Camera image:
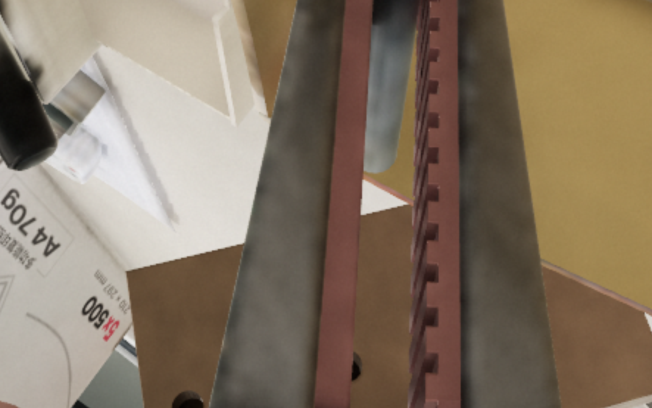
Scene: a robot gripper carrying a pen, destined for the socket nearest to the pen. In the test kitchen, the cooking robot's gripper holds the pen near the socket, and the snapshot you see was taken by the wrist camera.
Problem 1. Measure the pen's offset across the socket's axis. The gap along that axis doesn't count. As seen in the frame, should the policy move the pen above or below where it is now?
Below
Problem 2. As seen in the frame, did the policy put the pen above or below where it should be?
Above
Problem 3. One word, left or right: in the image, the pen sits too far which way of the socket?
right
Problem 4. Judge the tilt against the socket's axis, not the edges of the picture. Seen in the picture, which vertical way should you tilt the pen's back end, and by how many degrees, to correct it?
Down, 7°
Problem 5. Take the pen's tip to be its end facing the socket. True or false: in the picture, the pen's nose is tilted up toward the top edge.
False
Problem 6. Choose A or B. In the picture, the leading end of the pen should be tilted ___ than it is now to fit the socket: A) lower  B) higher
B
